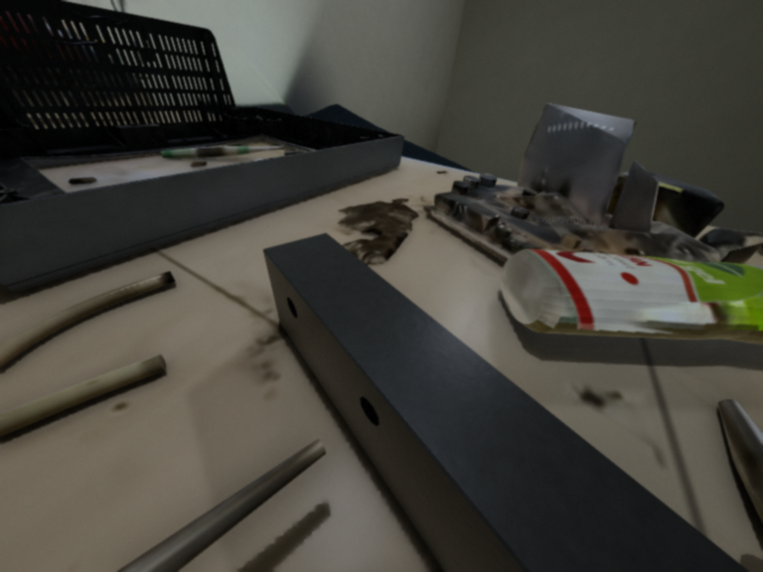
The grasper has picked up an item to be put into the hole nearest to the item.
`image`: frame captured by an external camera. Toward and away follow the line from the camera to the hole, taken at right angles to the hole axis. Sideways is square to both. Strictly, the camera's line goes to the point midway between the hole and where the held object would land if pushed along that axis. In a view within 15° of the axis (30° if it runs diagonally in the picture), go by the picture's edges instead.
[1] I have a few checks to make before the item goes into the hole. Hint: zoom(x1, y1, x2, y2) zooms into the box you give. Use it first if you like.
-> zoom(170, 302, 440, 572)
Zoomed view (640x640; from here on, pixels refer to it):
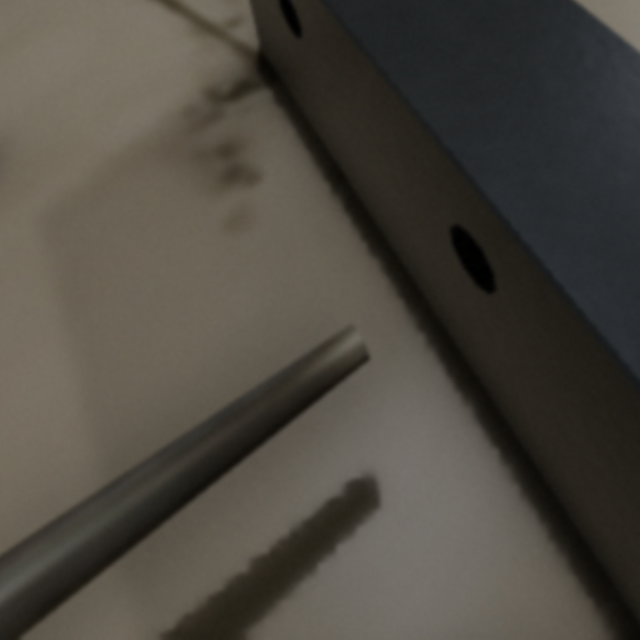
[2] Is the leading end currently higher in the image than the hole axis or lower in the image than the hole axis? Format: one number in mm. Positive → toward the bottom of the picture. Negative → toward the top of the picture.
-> 0.0
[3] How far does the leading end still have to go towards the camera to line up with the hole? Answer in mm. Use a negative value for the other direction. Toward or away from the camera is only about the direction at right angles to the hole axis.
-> -2.2
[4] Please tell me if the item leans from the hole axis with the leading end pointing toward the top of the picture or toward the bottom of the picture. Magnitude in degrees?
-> 1° down
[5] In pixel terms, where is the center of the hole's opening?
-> (472, 258)
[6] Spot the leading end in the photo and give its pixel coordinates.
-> (360, 341)
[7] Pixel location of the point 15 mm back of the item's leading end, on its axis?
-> (210, 450)
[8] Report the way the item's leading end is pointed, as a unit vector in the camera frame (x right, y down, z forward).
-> [0.78, -0.32, 0.53]
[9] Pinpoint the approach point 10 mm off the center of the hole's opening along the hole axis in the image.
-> (399, 312)
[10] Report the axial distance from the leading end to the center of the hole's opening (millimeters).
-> 15.1
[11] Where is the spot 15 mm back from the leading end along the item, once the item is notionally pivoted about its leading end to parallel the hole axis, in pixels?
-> (211, 451)
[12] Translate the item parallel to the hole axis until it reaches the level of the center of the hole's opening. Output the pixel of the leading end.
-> (476, 255)
